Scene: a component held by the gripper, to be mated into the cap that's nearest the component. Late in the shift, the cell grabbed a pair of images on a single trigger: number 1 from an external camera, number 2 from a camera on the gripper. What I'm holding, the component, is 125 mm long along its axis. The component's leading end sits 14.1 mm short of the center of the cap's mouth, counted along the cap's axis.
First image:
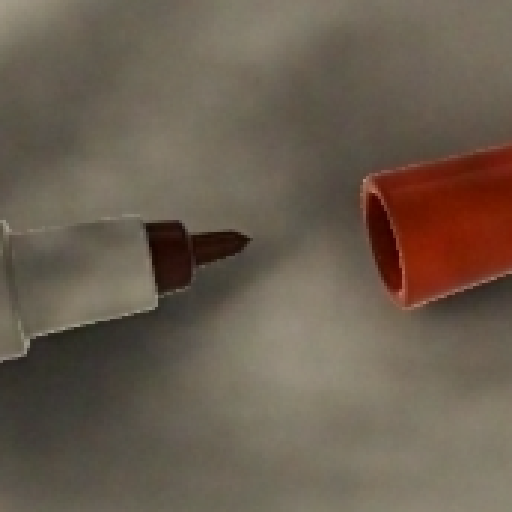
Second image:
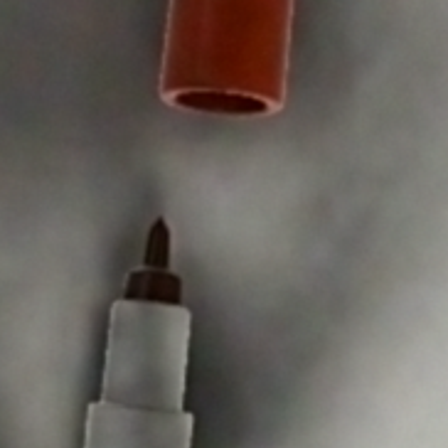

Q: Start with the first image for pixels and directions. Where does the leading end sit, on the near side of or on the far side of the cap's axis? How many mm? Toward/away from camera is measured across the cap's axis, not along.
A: 5 mm to the far side

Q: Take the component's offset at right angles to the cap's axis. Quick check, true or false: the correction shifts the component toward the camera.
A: True

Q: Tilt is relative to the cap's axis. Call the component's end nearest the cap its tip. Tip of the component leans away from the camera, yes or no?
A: Yes

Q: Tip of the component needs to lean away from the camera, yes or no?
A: No

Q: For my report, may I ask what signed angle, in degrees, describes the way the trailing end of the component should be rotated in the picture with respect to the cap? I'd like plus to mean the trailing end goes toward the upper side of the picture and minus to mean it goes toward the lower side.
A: -4°

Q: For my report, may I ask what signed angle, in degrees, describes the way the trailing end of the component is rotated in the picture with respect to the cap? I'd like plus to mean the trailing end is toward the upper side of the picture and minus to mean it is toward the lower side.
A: +4°

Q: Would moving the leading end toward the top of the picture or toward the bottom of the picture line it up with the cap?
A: down

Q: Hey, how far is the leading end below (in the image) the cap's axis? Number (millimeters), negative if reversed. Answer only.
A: -4

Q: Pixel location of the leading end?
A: (252, 239)

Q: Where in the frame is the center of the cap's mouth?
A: (383, 242)

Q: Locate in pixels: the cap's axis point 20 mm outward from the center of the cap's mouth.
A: (214, 290)

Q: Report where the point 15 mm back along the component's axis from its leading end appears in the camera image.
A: (122, 265)

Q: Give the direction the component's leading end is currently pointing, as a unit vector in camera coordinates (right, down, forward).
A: [0.92, -0.16, 0.36]

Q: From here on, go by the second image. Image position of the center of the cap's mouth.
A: (220, 103)

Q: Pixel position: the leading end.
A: (161, 215)

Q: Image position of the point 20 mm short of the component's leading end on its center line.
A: (145, 364)

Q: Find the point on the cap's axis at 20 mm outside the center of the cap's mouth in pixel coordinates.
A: (203, 264)

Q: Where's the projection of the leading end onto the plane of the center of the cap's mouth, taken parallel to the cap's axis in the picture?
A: (171, 100)

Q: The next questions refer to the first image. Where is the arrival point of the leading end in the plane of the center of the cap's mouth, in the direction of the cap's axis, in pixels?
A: (364, 209)
